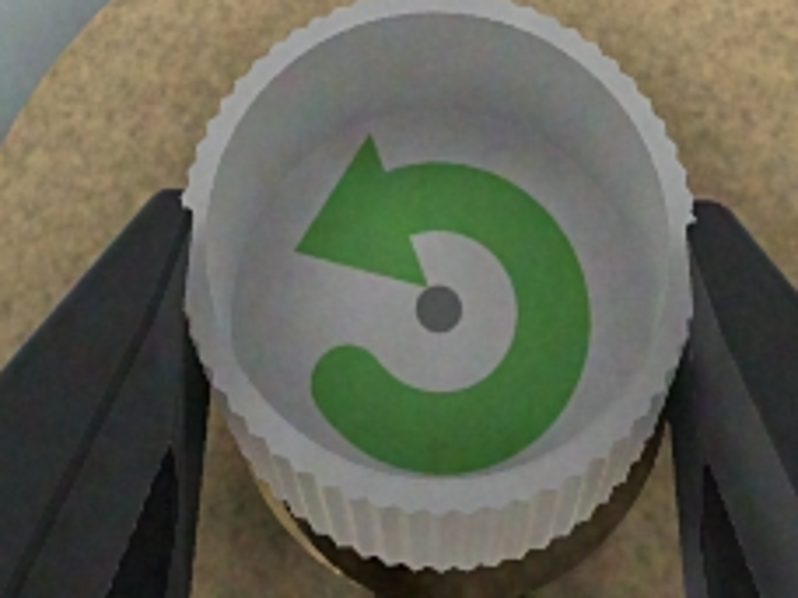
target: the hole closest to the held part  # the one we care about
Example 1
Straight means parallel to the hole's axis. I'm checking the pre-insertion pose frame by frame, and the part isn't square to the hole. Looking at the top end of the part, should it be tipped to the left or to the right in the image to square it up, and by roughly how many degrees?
To the left, about 5°

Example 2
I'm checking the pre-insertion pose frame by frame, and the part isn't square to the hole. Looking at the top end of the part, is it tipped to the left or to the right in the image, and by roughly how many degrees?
To the right, about 5°

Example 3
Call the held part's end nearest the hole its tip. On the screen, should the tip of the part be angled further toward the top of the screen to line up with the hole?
Yes
